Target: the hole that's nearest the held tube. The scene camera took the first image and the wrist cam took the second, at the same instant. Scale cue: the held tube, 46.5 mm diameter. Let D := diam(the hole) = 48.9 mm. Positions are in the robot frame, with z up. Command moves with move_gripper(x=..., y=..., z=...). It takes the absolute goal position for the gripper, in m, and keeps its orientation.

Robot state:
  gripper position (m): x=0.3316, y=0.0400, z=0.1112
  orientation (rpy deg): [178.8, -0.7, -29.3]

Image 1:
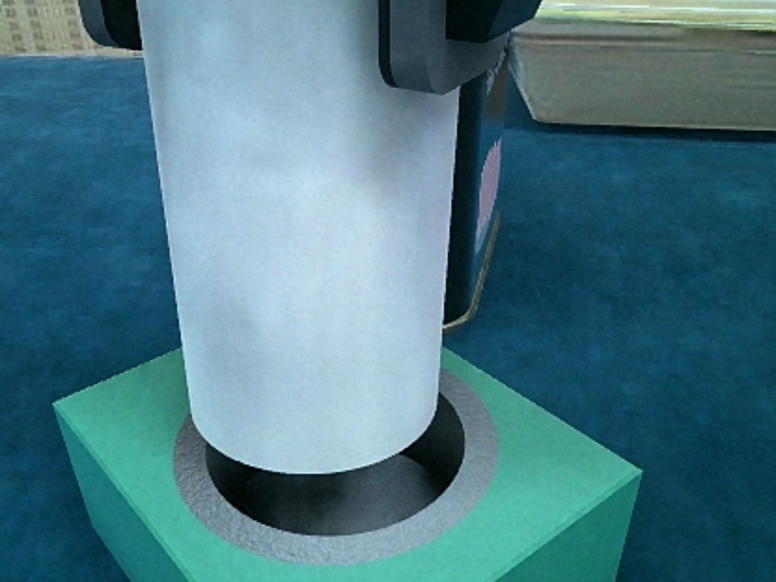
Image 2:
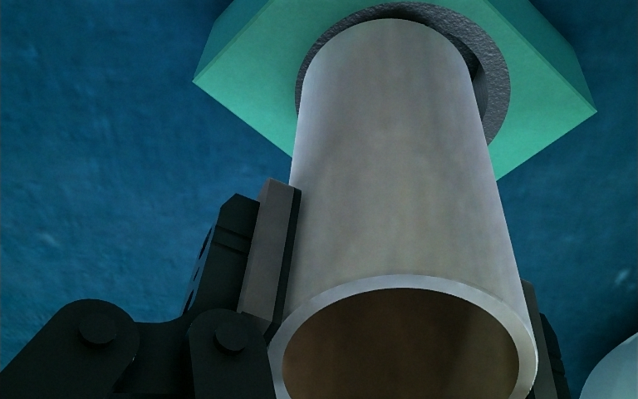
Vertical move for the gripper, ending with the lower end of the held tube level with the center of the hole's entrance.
move_gripper(x=0.3316, y=0.0400, z=0.1048)
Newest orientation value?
[178.8, -0.7, -29.3]
